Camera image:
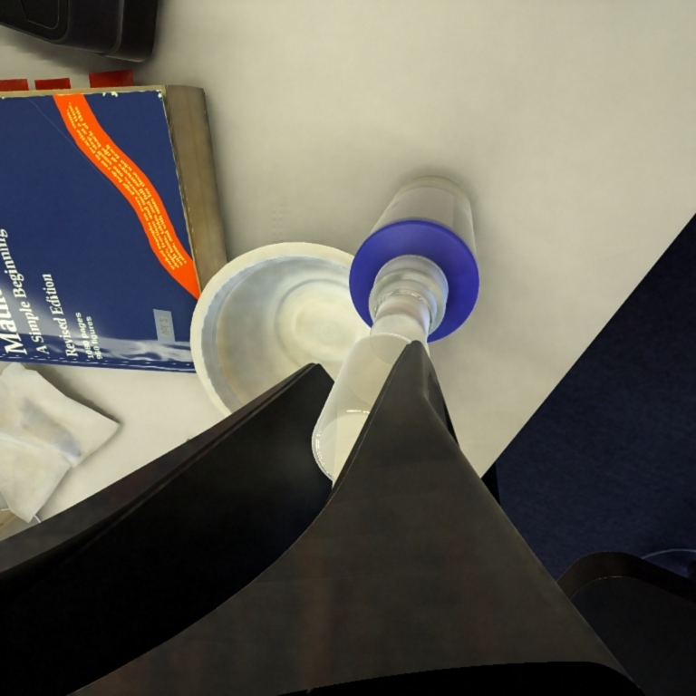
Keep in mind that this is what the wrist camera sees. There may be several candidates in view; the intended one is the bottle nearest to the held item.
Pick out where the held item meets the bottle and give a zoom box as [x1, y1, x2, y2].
[310, 260, 510, 460]
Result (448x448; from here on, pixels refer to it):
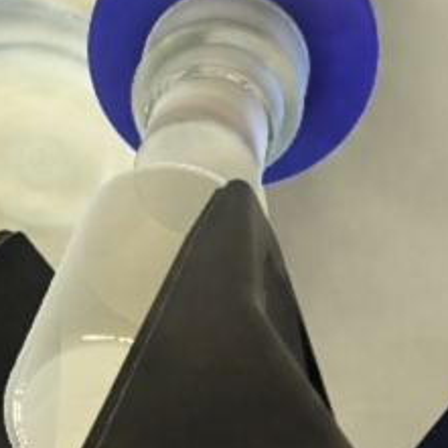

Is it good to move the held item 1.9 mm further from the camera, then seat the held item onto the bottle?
Yes. It's already straight, so go ahead.
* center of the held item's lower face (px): [171, 250]
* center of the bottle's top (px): [195, 181]
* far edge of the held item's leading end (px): [151, 328]
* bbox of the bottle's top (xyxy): [131, 121, 259, 238]
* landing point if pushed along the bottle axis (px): [193, 167]
